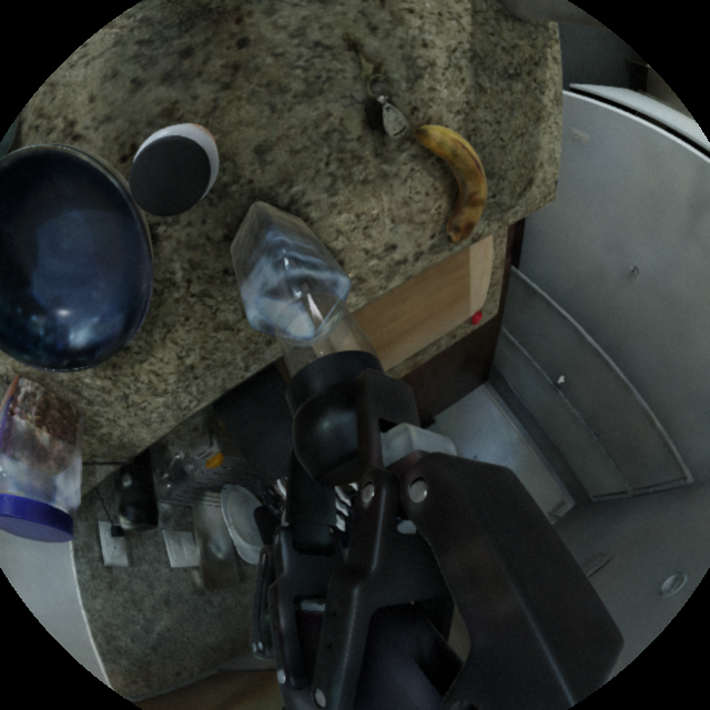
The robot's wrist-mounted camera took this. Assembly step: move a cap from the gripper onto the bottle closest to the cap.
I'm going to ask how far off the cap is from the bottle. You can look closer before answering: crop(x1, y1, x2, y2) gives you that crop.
crop(220, 260, 420, 460)
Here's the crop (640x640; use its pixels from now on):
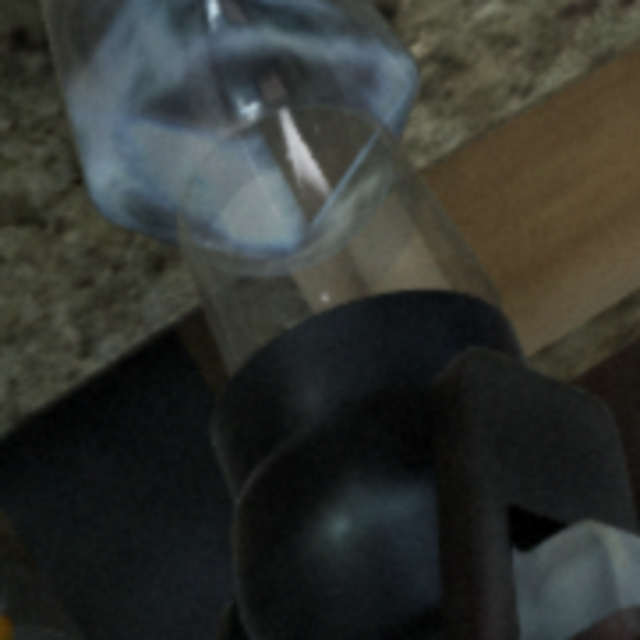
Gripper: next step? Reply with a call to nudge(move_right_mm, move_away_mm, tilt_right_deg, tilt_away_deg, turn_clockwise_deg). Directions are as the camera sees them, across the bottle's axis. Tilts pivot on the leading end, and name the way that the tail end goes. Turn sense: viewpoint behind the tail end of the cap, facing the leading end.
nudge(3.8, 3.7, 5, 1, 0)
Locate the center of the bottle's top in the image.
(381, 368)
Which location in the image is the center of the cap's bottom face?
(368, 399)
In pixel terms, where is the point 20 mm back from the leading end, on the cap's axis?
(414, 514)
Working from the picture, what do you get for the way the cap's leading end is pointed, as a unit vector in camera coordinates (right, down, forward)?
[-0.34, -0.73, 0.59]
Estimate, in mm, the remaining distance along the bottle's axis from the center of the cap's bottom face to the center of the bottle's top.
6.2 mm
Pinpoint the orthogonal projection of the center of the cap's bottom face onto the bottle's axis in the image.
(397, 398)
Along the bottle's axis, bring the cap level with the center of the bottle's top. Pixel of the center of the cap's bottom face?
(352, 368)
